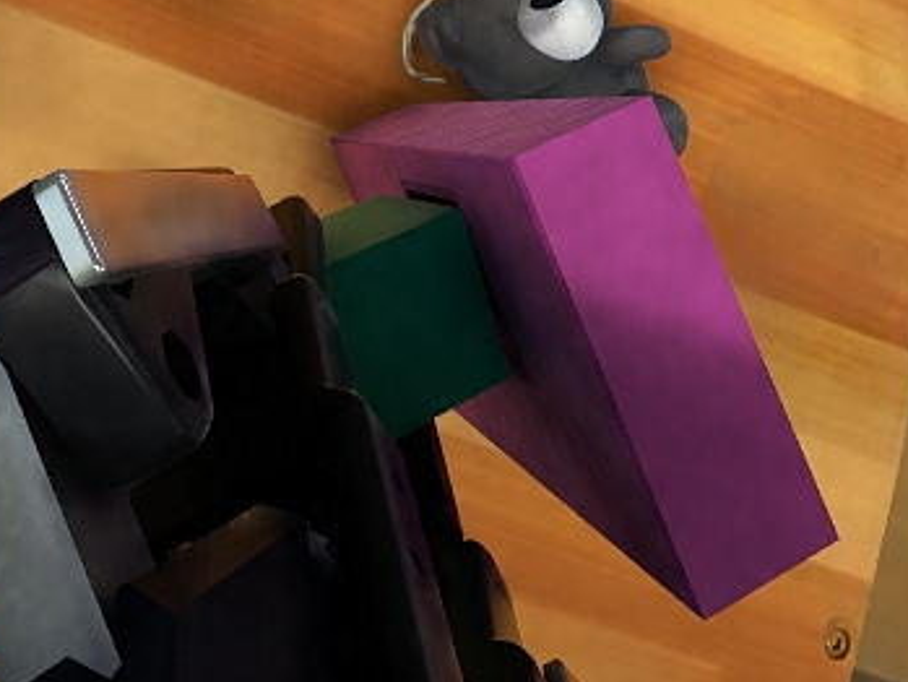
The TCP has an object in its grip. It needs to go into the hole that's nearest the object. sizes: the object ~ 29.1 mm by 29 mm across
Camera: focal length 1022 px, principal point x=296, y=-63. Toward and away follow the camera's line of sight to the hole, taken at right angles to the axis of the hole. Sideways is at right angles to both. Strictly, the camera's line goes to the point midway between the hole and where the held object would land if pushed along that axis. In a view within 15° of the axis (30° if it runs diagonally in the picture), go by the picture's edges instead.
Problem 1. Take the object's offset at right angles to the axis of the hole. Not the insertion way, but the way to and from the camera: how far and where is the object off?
5 mm too close to the camera
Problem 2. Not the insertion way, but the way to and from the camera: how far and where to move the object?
5 mm farther from the camera
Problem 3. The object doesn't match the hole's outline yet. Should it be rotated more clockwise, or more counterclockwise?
It should be rotated more counterclockwise.
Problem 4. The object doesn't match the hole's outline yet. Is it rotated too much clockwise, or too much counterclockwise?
It's rotated too much clockwise.
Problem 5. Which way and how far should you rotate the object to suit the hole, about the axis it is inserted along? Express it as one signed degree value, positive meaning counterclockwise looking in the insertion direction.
+5°
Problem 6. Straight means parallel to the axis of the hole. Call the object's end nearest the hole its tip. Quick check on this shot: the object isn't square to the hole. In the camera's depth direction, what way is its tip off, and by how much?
Away from the camera, 12°
